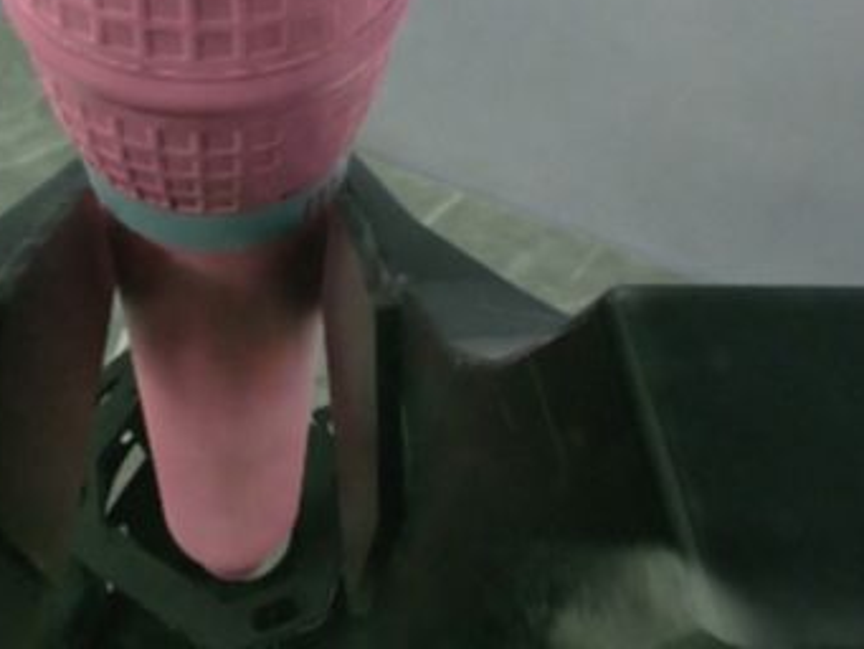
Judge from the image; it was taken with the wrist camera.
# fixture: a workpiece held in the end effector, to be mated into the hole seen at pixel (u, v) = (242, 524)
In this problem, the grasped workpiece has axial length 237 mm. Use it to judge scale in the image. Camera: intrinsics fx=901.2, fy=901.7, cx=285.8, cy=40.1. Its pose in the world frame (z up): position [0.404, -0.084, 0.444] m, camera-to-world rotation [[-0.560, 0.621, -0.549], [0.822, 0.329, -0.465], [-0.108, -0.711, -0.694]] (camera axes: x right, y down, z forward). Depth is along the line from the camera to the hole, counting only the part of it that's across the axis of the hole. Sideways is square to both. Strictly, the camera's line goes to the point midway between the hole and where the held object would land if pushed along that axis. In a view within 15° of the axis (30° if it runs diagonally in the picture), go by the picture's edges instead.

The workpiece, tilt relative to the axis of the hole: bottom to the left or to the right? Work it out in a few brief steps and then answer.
Bottom at (233, 547)
50 mm back along its center line: (231, 473)
If it were straight, that would be at (200, 476)
The difference has a component of 29.0 px to the right
At about 4.59 px/mm, that's 29.0 / 4.59 = 6.3 mm
Its back end leans asin(6.3 / 50) = 7° that way, so its bottom points to the left
=> left
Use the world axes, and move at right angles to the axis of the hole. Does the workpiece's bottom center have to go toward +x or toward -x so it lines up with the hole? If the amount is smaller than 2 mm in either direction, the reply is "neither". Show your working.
Move to the right ≈ 4.7 mm, along [-0.88, 0.48, 0.00]
Move away from the viewer ≈ 12.3 mm, along [-0.48, -0.88, 0.00]
x: 4.7 × -0.88 + 12.3 × -0.48 = -10.0 mm
=> -x
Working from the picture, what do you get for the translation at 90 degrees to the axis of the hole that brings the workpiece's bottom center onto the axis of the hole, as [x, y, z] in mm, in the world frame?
[-10.0, -8.6, 0.0]
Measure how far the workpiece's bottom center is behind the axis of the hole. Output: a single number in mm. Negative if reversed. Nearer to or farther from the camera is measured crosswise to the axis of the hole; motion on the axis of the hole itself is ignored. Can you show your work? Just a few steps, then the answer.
Bottom at (233, 547), hole at (242, 524)
Gap along the axis ≈ 23.5 mm
Pushed straight in, it lands at (246, 574)
Its miss has a component of 45.1 px toward the viewer
Scale that way ≈ 3.66 px/mm
Offset = 45.1 / 3.66 = 12.3 mm
=> -12.3
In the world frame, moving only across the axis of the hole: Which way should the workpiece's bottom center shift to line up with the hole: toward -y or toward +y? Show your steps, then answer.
Move to the right ≈ 4.7 mm, along [-0.88, 0.48, 0.00]
Move away from the viewer ≈ 12.3 mm, along [-0.48, -0.88, 0.00]
y: 4.7 × 0.48 + 12.3 × -0.88 = -8.6 mm
=> -y
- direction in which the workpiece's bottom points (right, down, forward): [-0.03, 0.72, 0.69]
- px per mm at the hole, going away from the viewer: 3.5
